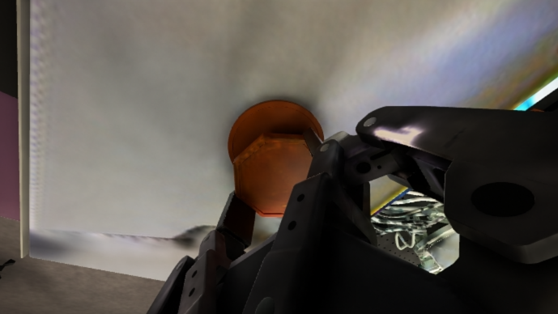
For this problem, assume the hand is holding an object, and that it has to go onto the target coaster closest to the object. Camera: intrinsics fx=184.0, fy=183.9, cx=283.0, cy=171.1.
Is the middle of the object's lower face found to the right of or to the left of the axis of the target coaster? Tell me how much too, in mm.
0.3 mm right

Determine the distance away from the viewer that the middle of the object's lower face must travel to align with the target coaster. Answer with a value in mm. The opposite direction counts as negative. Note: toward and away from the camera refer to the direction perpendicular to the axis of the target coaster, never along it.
-17.1

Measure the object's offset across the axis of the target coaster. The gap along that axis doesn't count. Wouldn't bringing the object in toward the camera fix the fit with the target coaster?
Yes

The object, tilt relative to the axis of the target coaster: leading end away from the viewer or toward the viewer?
away

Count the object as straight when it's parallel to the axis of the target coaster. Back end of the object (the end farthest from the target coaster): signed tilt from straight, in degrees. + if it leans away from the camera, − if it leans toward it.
-5.4°
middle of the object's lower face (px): (281, 177)
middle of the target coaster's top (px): (276, 150)
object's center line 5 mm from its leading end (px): (281, 181)
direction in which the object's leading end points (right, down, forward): [-0.08, -0.50, 0.86]
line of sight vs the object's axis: 32.4°
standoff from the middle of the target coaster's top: 8.3 mm
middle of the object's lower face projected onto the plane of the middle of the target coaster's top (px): (280, 170)
